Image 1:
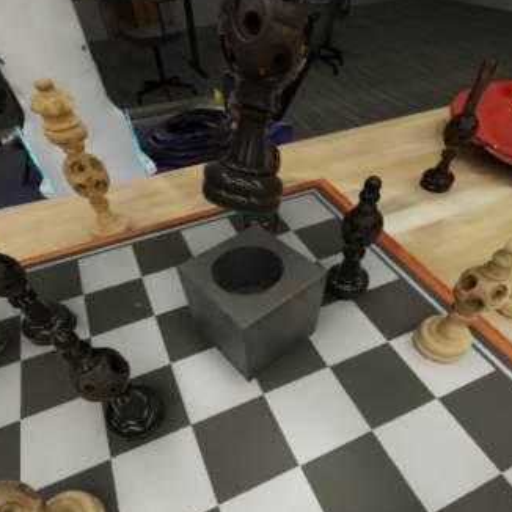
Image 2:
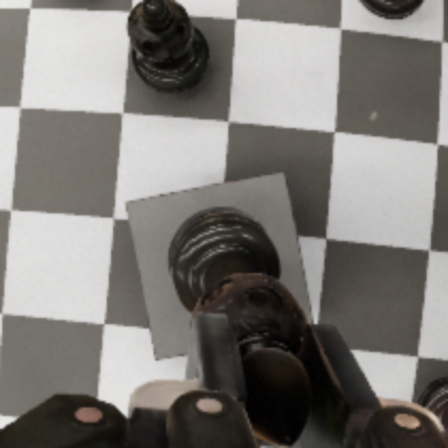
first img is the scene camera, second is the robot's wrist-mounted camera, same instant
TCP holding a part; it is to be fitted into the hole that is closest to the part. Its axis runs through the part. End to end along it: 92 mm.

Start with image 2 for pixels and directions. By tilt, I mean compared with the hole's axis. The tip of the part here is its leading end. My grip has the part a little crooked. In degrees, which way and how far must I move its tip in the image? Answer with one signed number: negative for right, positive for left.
-7.8°

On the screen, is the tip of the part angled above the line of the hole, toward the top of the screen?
Yes
